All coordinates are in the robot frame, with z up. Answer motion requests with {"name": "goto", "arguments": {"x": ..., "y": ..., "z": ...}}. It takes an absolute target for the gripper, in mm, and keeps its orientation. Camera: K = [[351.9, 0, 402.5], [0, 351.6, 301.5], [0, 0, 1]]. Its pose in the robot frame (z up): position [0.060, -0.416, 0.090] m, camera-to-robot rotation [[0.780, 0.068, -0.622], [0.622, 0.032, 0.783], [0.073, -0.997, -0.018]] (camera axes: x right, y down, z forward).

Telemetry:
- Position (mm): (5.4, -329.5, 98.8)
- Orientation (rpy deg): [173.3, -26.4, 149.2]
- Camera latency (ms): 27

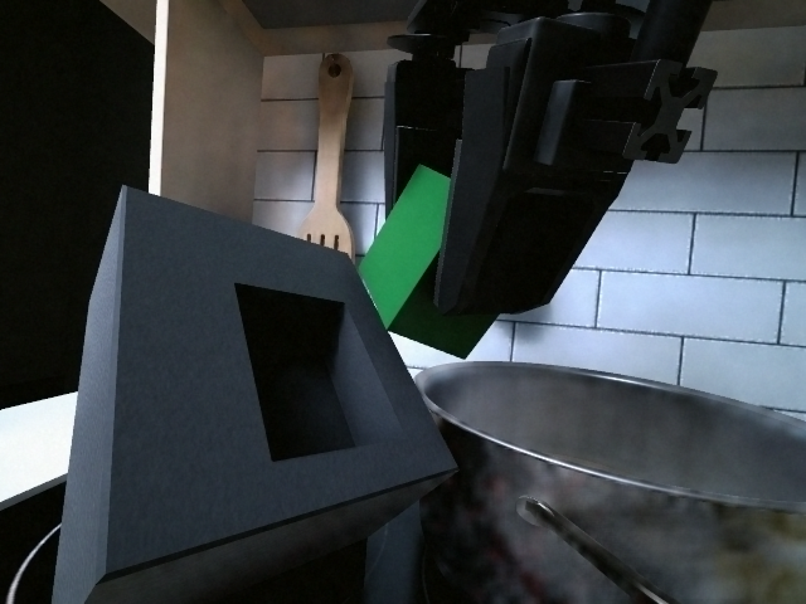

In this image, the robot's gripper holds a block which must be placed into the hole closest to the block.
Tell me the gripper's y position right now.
-329.5
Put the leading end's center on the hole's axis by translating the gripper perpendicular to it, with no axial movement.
{"name": "goto", "arguments": {"x": 12.0, "y": -362.4, "z": 92.7}}
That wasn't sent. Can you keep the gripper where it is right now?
{"name": "goto", "arguments": {"x": 5.4, "y": -329.5, "z": 98.8}}
